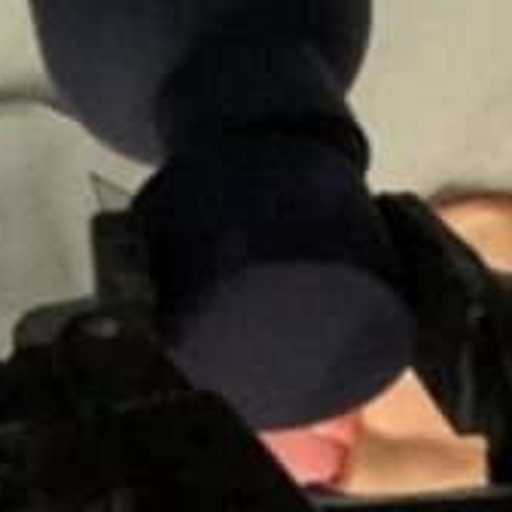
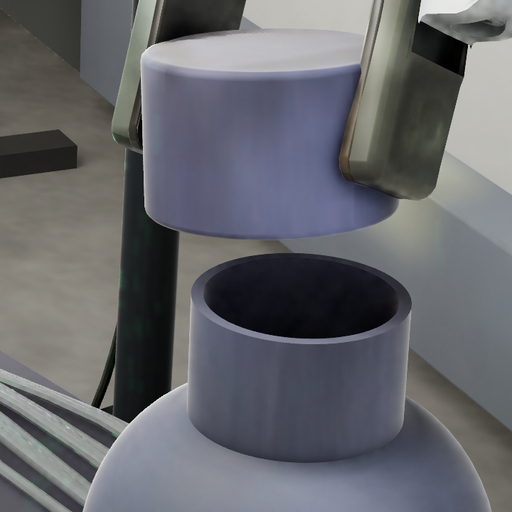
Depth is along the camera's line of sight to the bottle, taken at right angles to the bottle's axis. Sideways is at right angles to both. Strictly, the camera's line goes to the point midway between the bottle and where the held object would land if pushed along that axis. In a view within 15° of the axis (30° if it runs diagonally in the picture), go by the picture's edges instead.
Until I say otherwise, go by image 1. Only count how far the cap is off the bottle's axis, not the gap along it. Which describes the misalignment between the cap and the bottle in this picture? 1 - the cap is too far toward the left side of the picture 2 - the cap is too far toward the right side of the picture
1
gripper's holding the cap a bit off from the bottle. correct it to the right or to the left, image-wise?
to the right
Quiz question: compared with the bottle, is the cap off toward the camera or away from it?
Toward it
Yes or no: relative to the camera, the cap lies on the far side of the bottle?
No
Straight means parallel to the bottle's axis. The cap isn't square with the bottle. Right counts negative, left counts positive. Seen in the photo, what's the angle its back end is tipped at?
5°
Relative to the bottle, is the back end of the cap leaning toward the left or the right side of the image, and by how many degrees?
Toward the left side, 5 degrees
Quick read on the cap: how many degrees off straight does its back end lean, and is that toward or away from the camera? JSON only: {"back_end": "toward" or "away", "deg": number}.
{"back_end": "toward", "deg": 7}
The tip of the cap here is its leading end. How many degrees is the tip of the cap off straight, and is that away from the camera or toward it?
7°, away from the camera
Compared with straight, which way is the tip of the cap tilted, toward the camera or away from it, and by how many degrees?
Away from the camera, 7°
